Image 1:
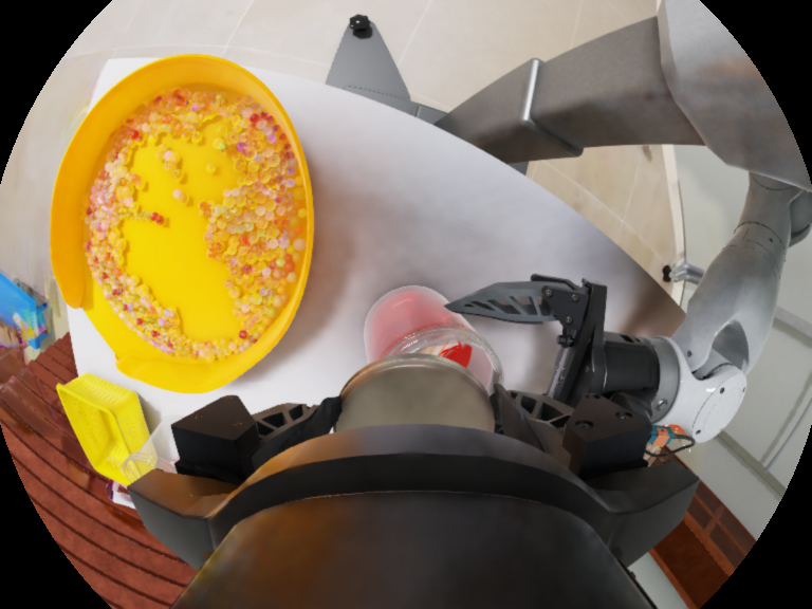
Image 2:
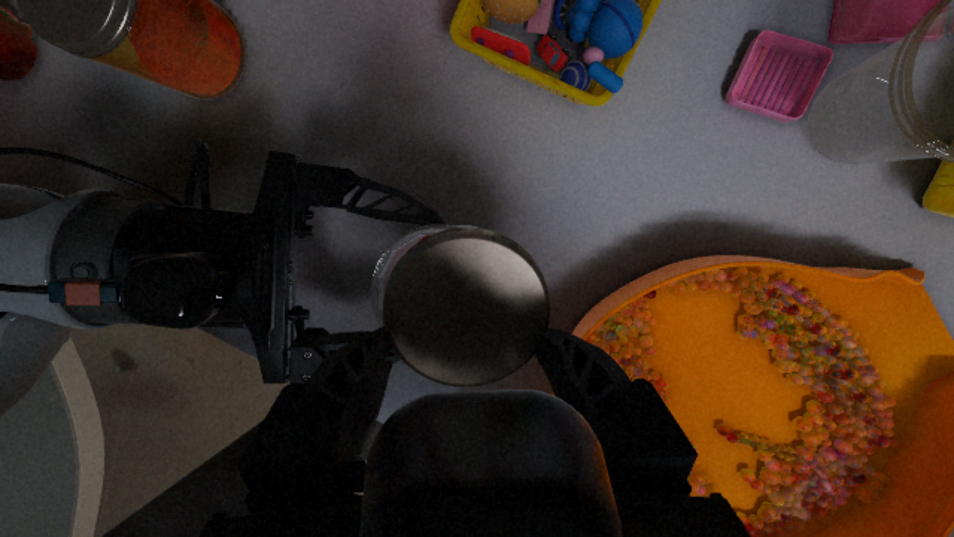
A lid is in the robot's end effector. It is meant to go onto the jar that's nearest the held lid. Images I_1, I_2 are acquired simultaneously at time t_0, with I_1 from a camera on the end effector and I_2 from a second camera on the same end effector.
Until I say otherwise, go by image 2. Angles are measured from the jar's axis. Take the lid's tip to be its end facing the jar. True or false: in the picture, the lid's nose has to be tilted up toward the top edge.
False
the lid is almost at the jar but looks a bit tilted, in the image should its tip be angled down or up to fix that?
its tip should be angled down.
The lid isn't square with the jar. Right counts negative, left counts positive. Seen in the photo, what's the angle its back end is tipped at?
-12°
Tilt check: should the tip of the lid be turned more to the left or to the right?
right
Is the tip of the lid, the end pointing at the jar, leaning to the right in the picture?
No
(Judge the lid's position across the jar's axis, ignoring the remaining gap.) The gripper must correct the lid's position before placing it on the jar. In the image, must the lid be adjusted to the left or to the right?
To the left
